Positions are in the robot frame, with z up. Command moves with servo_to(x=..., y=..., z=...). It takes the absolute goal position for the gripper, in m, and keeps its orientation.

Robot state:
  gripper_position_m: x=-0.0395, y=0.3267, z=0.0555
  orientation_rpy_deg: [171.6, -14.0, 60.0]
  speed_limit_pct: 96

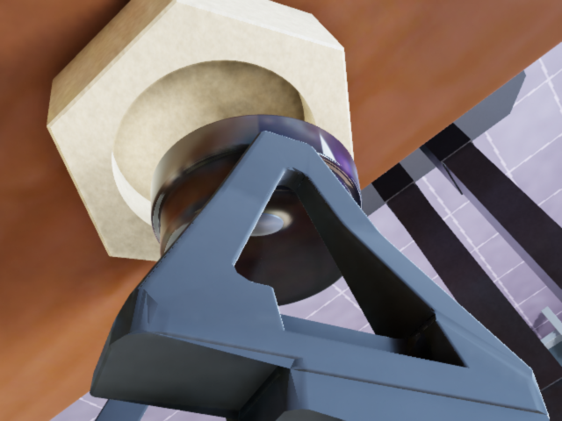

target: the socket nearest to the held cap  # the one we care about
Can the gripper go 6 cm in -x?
servo_to(x=-0.0995, y=0.3267, z=0.0555)
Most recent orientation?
[171.6, -14.0, 60.0]
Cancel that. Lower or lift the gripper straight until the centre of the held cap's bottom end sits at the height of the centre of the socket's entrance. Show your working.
Now at x=-0.0395, y=0.3267, z=0.0555
Move by x=0.0000, y=0.0000, z=-0.0126
x: -0.0395 + 0.0000 = -0.0395
y: 0.3267 + 0.0000 = 0.3267
z: 0.0555 - 0.0126 = 0.0429
So: servo_to(x=-0.0395, y=0.3267, z=0.0429)
